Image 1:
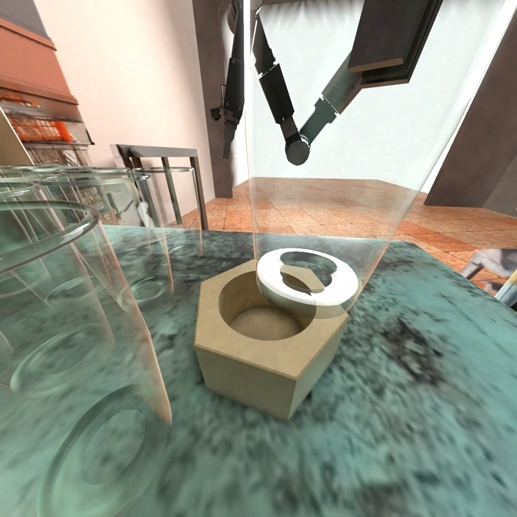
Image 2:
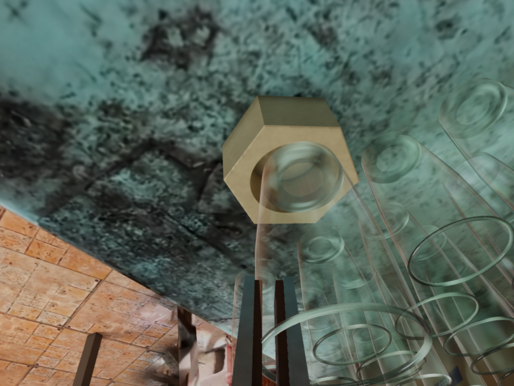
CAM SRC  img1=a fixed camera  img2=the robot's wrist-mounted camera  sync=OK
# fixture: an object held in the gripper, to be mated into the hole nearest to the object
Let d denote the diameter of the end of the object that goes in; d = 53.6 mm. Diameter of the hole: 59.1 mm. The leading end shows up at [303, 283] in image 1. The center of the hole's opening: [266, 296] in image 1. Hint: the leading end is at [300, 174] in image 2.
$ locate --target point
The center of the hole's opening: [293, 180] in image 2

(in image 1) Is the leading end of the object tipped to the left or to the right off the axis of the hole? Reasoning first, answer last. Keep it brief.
Leading end at [303, 283]
50 mm back along its center line: [326, 166]
If it were straight, that would be at [323, 166]
The difference has a component of 4.5 px to the right
At about 3.03 px/mm, that's 4.5 / 3.03 = 1.5 mm
Its rear end leans asin(1.5 / 50) = 2° that way, so its leading end points to the left
Answer: left
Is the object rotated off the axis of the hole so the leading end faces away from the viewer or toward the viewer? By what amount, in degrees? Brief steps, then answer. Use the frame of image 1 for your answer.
If it were straight, the object would be seen about 53° from end-on
It's seen about 56° from end-on
Its rear end leans 56 - 53 = 3° away from the viewer, so its leading end points toward the viewer
Answer: toward, 3°
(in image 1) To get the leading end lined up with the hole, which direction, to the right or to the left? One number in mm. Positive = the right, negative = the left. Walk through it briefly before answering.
Leading end at [303, 283], hole at [266, 296]
Gap along the axis ≈ 21.9 mm
Pushed straight in, it lands at [297, 314]
Its miss has a component of 32.5 px to the right
Scale that way ≈ 1.74 px/mm
Offset = 32.5 / 1.74 = 18.7 mm
Answer: -18.7
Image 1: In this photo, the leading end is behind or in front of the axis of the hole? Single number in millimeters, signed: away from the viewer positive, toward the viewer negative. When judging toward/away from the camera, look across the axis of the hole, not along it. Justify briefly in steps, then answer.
Image 1: leading end at [303, 283], hole at [266, 296]
Image 2: leading end at [300, 174], hole at [293, 180]
Let g be the gap along the axis, d the offset away from image 1's camera, and s the offset to the right in image 1
s ≈ 18.7 mm
In image 1 it looks 7.3 mm out along the axis: 0.73 g + 0.68 d - 0.08 s = 7.3
In image 2 it looks 5.2 mm across the axis (right is positive): -0.96 d - 0.27 s = 5.2
Solving: g = 22.0 mm, d = -10.7 mm
Answer: -10.7
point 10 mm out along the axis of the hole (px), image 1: [267, 284]
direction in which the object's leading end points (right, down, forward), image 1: [-0.04, 0.88, 0.47]
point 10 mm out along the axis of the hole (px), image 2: [296, 189]
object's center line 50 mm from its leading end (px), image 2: [315, 236]
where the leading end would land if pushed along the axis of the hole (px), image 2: [294, 153]
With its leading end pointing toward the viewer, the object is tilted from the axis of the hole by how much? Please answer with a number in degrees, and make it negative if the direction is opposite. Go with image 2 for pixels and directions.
-1
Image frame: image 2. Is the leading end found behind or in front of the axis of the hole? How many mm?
in front, 20.8 mm
